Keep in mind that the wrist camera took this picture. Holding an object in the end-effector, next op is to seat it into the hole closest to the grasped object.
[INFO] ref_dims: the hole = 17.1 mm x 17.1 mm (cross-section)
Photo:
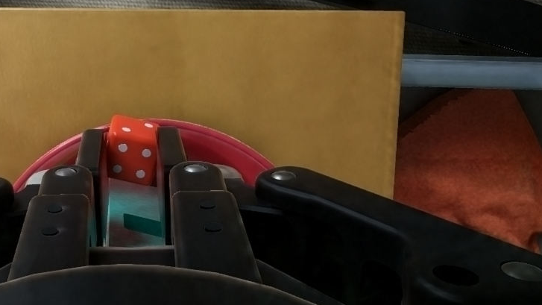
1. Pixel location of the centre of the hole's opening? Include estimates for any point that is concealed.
(150, 226)

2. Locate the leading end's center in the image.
(125, 171)

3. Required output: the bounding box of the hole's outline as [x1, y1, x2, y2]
[123, 212, 180, 241]

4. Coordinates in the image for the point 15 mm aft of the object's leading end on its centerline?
(137, 128)

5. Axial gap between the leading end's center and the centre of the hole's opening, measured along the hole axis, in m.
0.016 m

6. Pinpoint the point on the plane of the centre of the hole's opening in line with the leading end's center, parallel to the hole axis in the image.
(113, 219)

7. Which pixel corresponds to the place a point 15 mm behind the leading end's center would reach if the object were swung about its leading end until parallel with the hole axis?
(136, 124)

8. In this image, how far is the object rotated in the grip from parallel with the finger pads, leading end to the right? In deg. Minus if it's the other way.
-16

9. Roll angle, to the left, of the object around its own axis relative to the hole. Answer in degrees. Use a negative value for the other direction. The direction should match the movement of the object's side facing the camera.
-3

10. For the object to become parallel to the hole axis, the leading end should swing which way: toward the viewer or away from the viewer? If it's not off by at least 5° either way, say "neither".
toward

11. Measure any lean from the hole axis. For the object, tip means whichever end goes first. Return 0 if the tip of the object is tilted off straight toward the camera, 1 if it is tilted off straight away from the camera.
1

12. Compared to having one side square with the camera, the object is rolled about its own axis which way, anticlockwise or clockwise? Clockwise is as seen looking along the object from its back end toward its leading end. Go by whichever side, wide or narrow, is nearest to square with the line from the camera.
anticlockwise

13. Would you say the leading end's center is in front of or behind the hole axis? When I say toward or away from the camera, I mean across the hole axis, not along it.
in front

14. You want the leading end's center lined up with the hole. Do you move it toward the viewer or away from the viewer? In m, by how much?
away, 0.003 m
